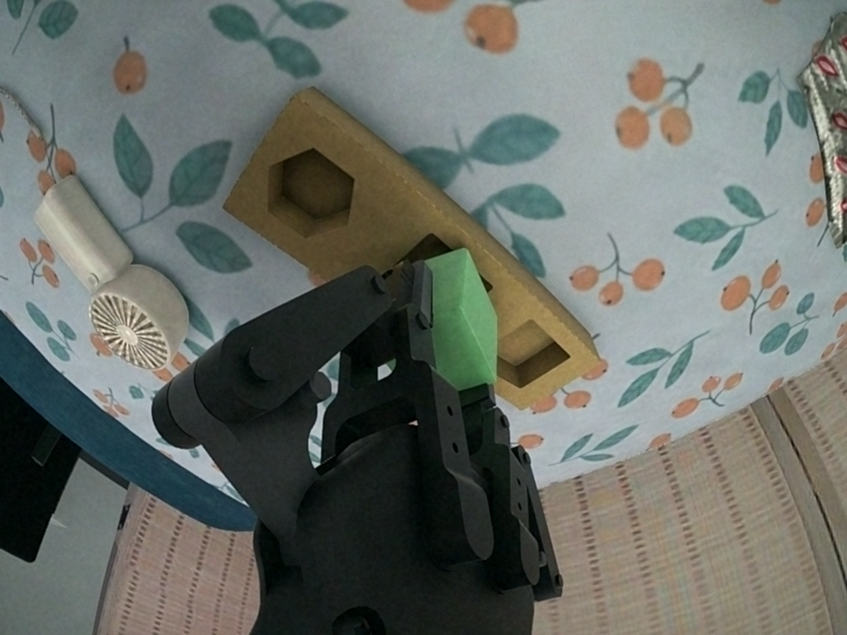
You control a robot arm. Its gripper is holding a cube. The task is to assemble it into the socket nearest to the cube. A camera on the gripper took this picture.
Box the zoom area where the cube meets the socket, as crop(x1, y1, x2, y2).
crop(310, 120, 580, 390)
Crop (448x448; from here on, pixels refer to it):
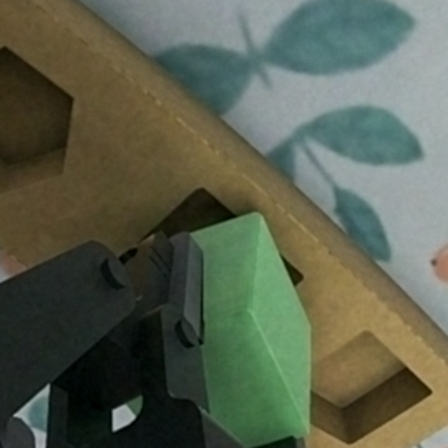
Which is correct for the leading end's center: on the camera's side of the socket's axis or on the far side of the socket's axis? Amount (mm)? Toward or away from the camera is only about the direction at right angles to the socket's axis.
far side, 0.8 mm
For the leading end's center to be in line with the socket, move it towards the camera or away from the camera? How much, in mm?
towards, 0.8 mm
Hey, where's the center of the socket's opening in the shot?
(202, 278)
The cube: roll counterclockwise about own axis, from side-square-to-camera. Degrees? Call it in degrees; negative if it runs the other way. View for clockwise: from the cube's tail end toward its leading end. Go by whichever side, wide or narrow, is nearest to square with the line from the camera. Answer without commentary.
33
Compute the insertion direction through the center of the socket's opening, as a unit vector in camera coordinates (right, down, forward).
[0.02, -0.65, 0.76]
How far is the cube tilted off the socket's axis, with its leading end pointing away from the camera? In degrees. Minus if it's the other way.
1
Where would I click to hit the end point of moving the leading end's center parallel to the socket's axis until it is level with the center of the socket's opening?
(218, 280)
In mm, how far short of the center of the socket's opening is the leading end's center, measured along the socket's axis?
4.7 mm
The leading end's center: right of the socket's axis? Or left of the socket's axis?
right
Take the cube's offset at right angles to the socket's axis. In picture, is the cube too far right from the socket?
Yes
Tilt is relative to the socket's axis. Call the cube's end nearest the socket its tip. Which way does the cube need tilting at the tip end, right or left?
Left
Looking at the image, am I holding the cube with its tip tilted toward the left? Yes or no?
No
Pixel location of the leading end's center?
(219, 291)
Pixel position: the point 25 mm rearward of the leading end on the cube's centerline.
(206, 356)
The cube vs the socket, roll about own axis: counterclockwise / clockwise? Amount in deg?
clockwise, 21 degrees
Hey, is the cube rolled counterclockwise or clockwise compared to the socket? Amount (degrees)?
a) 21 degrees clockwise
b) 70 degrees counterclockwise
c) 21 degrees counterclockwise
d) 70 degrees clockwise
a
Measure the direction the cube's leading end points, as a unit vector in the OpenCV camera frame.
[0.15, -0.63, 0.76]
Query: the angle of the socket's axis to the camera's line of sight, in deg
36 degrees
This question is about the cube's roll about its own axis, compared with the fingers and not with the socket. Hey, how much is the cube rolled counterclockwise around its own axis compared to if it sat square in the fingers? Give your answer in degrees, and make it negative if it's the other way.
-8
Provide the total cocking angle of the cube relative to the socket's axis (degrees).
8 degrees
